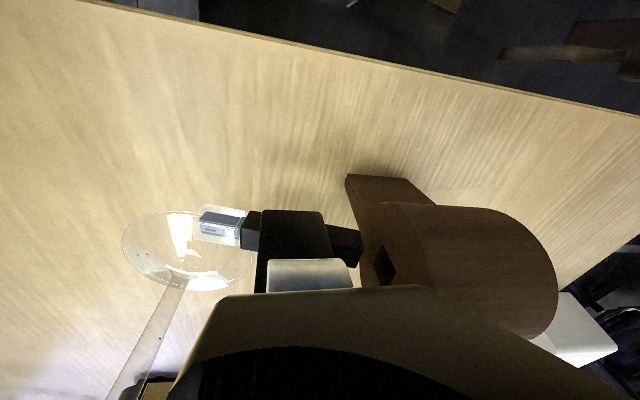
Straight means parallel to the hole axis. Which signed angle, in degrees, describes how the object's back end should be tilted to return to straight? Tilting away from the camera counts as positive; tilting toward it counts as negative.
-4°
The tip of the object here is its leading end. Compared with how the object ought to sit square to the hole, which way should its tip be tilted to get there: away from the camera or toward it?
Away from the camera
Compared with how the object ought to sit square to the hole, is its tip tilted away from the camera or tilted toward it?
Toward it
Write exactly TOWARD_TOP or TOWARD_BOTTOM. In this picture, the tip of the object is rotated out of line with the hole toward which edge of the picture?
TOWARD_BOTTOM
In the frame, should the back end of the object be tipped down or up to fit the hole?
down
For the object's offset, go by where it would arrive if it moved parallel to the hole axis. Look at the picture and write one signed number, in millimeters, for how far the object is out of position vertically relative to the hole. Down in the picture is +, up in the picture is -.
-7 mm
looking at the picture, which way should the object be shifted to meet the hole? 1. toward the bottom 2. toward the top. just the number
1
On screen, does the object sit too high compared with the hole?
Yes
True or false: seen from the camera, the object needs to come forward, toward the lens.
True
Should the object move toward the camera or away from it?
toward
